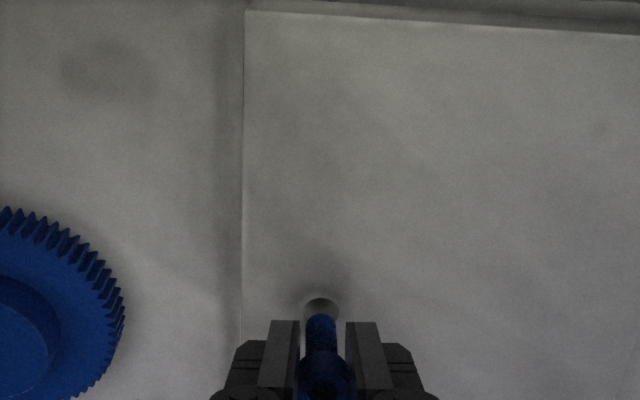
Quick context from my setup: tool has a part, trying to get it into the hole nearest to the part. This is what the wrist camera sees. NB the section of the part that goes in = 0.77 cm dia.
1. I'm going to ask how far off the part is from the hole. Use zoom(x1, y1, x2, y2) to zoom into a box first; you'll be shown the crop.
zoom(250, 220, 430, 400)
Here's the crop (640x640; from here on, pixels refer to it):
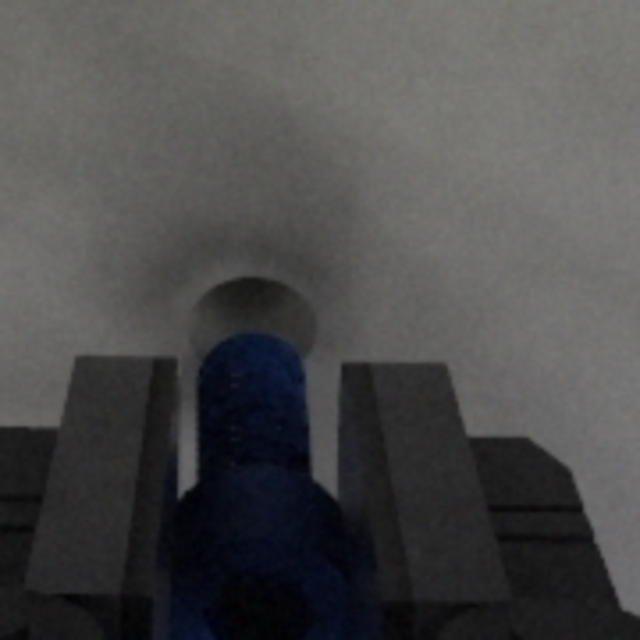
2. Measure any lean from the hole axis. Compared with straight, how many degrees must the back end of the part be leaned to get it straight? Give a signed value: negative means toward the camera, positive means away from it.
+5°
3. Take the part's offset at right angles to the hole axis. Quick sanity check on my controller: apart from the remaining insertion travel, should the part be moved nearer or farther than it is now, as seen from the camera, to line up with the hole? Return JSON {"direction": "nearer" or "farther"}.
{"direction": "nearer"}
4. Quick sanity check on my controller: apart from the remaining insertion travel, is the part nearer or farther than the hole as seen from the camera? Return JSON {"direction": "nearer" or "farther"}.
{"direction": "farther"}
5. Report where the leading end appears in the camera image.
(251, 376)
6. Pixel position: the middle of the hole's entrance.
(251, 331)
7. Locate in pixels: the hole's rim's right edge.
(314, 330)
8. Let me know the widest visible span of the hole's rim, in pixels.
126 px
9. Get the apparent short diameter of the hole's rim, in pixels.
100 px
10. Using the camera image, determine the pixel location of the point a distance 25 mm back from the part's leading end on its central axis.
(259, 602)
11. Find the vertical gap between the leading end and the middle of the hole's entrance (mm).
1 mm
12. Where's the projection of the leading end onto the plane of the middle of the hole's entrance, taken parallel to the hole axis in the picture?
(251, 366)
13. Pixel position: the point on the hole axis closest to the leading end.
(251, 341)
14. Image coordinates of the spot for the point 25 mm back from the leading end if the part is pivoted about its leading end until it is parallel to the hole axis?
(254, 630)
